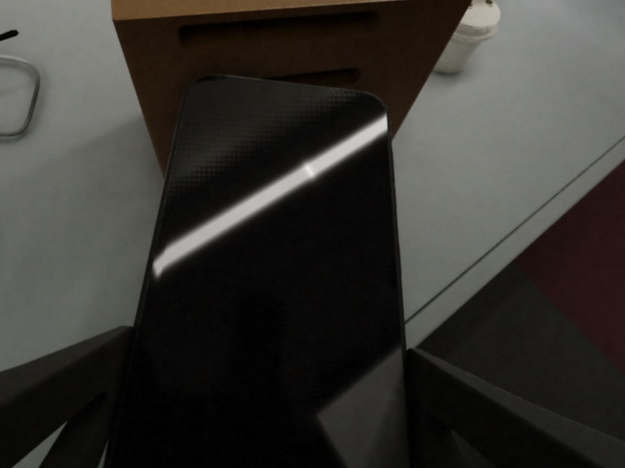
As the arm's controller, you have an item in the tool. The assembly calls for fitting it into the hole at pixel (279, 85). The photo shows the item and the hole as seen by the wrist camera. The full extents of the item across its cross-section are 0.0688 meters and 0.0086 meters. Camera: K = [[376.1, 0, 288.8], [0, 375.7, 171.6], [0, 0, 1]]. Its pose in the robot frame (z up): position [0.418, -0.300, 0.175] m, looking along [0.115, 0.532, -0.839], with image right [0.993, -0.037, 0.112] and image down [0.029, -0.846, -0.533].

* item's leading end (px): (290, 87)
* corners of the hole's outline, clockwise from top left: (186, 87), (363, 66), (357, 83), (189, 104)
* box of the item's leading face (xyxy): [203, 69, 376, 104]
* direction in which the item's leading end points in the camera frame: [0.06, -0.90, 0.43]
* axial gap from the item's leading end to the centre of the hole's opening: 13.7 mm
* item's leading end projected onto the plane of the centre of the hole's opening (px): (279, 60)
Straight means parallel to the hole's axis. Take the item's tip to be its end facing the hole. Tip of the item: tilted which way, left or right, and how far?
19.9° to the right
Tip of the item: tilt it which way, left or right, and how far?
19.9° to the left
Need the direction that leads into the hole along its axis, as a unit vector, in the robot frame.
[-0.24, 0.97, 0.00]
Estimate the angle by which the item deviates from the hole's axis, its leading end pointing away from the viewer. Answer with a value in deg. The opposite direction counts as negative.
-0.7
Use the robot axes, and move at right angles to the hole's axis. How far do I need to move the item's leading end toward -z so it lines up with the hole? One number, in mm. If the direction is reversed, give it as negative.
12.5
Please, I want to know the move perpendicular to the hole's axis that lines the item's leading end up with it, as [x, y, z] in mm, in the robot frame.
[0.9, 0.2, -12.5]
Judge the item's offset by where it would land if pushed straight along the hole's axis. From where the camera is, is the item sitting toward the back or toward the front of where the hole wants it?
front
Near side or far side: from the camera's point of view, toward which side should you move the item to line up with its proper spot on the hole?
Far side
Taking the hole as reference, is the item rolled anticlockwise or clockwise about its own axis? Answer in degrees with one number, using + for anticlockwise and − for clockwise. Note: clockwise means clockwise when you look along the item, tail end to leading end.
0.8
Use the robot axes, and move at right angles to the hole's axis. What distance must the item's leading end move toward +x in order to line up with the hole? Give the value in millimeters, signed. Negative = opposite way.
0.9
